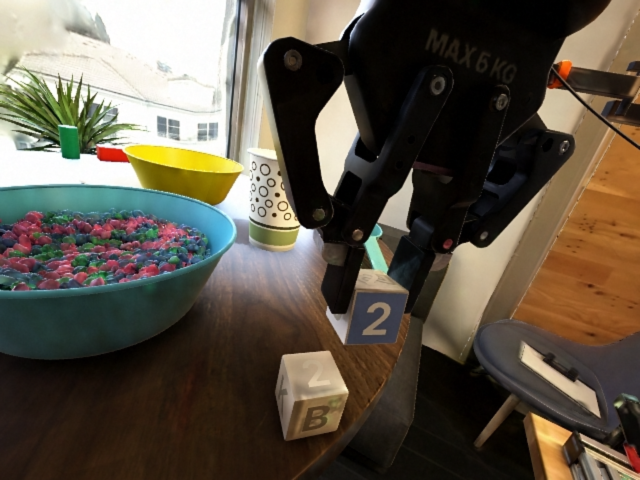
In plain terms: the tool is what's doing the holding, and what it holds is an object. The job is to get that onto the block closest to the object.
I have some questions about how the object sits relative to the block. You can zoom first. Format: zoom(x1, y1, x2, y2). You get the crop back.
zoom(250, 210, 490, 450)
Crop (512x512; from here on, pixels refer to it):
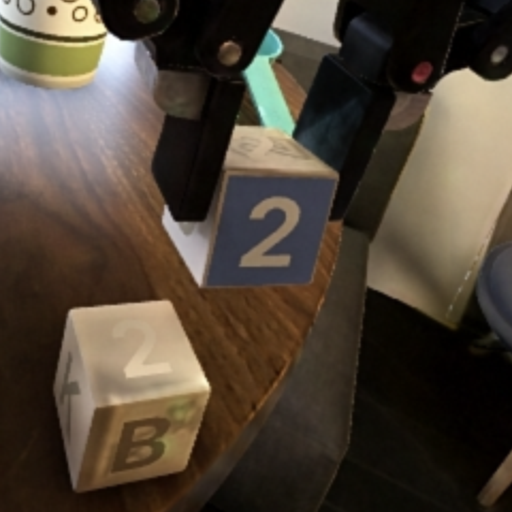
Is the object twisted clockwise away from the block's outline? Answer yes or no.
Yes
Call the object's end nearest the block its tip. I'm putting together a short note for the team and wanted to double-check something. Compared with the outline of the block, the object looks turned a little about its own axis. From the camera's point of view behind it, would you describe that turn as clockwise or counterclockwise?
Clockwise
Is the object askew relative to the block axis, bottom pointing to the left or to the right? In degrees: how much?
right, 4°
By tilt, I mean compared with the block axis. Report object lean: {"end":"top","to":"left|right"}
{"end":"top","to":"left"}
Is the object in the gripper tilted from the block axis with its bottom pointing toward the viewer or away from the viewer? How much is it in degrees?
toward, 7°
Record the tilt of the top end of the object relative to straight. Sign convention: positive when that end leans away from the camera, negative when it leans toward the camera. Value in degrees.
7°
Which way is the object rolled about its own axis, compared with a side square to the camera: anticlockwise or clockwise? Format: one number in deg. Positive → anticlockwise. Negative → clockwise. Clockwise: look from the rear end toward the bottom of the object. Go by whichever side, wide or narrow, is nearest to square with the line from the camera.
31
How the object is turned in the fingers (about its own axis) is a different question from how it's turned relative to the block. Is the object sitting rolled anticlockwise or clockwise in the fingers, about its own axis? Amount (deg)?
clockwise, 1°
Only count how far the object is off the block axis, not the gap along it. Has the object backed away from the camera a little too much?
Yes
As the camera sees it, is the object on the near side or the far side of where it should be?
the far side
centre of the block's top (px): [137, 346]
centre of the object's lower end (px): [232, 253]
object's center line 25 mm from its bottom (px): [251, 162]
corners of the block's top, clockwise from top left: [68, 307], [170, 297], [213, 389], [94, 408]
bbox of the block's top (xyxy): [68, 297, 213, 408]
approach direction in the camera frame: [-0.20, 0.91, 0.35]
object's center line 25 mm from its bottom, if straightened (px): [258, 169]
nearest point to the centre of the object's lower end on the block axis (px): [157, 267]
